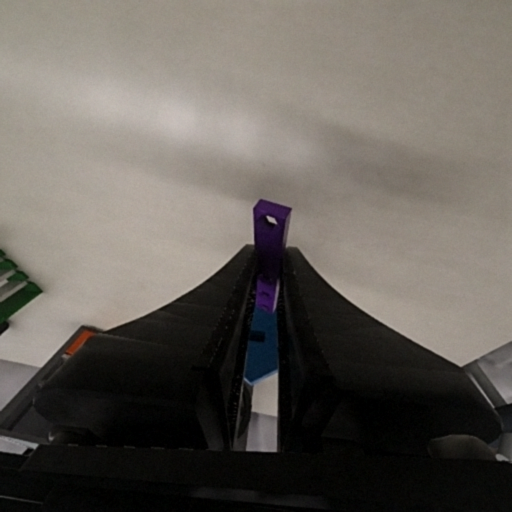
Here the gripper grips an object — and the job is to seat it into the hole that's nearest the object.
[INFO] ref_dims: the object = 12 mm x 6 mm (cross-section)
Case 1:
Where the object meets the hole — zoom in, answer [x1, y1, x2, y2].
[190, 270, 300, 380]
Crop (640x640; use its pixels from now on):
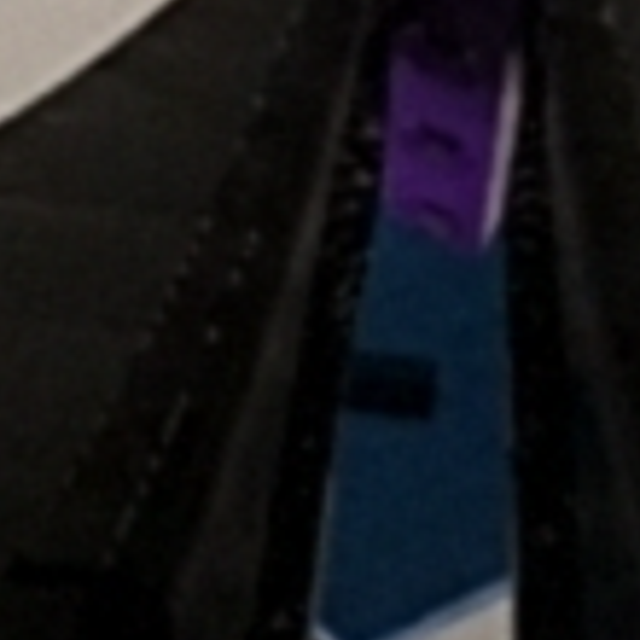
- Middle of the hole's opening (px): x=382, y=383
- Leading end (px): x=443, y=215
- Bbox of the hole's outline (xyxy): [326, 347, 437, 421]
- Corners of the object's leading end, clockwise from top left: x=408, y=173, x=500, y=215, x=479, y=260, x=386, y=215
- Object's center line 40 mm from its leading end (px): x=454, y=40
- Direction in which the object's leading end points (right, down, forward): [0.02, 0.60, 0.80]
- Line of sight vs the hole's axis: 16°
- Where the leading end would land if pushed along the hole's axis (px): x=441, y=315
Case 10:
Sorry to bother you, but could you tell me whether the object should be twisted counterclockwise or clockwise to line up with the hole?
Counterclockwise
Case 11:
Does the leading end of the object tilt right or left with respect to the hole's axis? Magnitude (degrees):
Left, 1°
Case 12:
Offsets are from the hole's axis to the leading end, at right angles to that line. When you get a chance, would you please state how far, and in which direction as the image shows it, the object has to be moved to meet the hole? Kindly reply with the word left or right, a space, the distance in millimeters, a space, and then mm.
left 8.6 mm
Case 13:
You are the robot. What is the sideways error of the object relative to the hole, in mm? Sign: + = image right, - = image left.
+8.6 mm
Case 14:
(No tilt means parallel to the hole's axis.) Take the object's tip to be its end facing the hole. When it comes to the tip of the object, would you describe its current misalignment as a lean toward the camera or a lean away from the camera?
Away
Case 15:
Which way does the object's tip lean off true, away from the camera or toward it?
Away
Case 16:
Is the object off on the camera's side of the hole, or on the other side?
the other side
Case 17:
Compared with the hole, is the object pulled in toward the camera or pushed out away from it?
Pushed out
